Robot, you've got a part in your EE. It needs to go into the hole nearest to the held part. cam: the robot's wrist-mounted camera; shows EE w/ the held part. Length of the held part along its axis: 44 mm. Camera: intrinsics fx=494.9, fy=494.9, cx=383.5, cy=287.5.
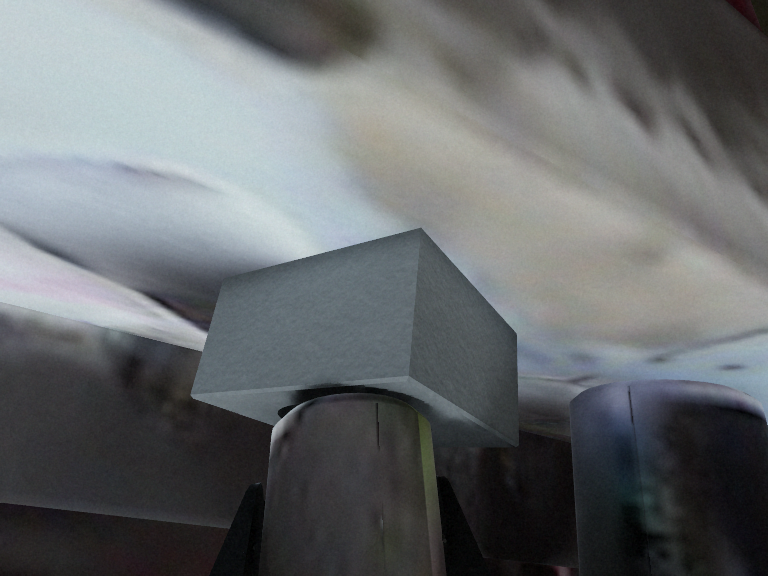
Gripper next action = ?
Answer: Tilt the part's rear end 7° left and 10° away from the camera, pivoting on its leading end. Move the part 16.5 mm away from the camera. Then guide it straight in.

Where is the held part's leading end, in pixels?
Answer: (351, 420)

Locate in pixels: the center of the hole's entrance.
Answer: (354, 423)

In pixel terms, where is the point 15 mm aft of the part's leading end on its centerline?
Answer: (351, 516)

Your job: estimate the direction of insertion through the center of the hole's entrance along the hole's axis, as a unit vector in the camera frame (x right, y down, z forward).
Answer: [0.10, -0.88, 0.46]

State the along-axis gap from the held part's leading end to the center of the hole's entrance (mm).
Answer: 2.9

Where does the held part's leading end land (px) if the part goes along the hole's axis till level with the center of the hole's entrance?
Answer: (353, 403)

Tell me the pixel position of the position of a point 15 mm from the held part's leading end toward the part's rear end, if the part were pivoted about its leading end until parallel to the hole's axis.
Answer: (338, 518)

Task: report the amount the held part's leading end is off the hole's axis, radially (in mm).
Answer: 16.5
